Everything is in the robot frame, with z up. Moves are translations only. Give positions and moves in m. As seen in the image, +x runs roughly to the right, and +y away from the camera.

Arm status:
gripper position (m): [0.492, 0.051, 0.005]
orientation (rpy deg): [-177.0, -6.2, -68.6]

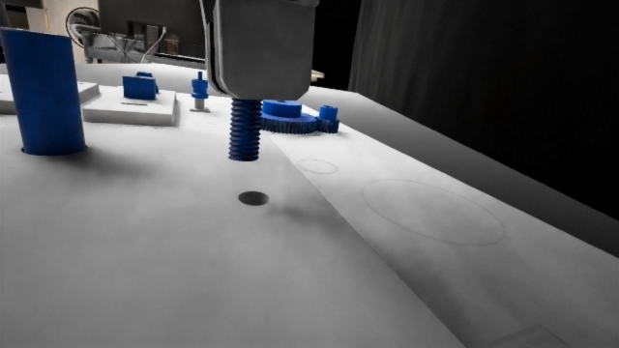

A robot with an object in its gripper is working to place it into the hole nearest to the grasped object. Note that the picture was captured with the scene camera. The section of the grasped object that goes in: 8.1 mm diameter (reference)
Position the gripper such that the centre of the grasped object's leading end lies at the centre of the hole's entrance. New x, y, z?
[0.496, 0.052, -0.007]
